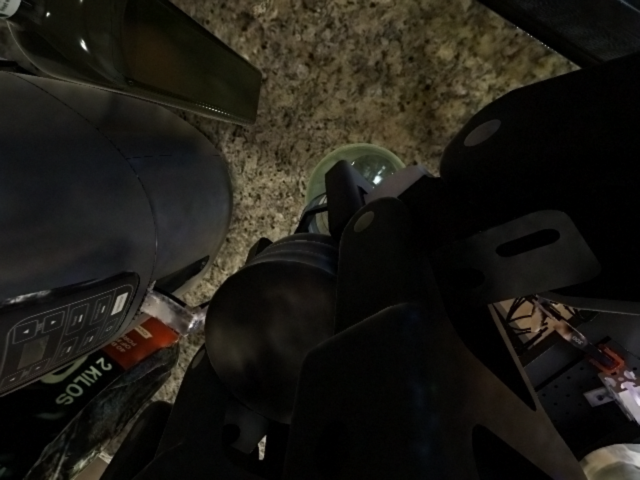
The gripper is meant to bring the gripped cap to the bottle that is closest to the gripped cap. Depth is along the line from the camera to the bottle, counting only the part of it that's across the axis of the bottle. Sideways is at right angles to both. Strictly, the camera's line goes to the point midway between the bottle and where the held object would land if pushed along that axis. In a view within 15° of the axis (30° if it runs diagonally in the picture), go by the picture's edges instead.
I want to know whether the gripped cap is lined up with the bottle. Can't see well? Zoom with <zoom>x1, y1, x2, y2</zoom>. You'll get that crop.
<zoom>220, 150, 470, 400</zoom>
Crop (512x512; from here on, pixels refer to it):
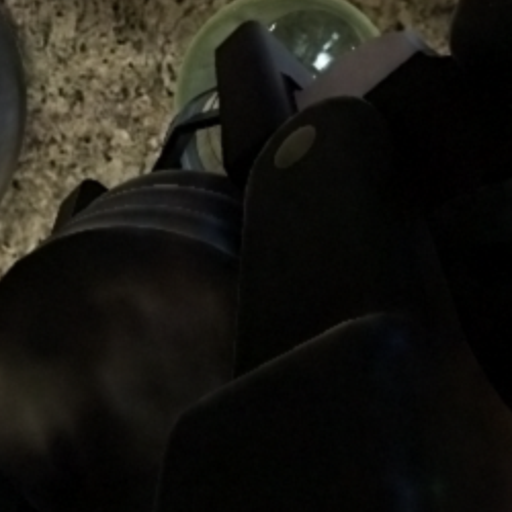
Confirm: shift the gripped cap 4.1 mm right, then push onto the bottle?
No. That move goes the wrong way. Shift the gripped cap 4.1 mm left. Then slide it straight on.
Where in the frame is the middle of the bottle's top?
(223, 190)
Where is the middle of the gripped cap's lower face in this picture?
(193, 304)
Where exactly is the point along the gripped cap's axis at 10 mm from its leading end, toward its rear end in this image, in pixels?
(168, 356)
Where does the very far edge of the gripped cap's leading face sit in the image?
(132, 403)
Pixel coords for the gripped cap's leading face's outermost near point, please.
(264, 188)
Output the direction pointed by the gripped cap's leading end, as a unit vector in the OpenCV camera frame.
[0.20, -0.27, 0.94]
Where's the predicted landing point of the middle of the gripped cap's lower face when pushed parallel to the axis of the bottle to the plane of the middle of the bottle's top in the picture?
(240, 212)
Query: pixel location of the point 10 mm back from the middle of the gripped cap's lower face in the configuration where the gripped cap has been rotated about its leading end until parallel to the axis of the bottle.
(167, 354)
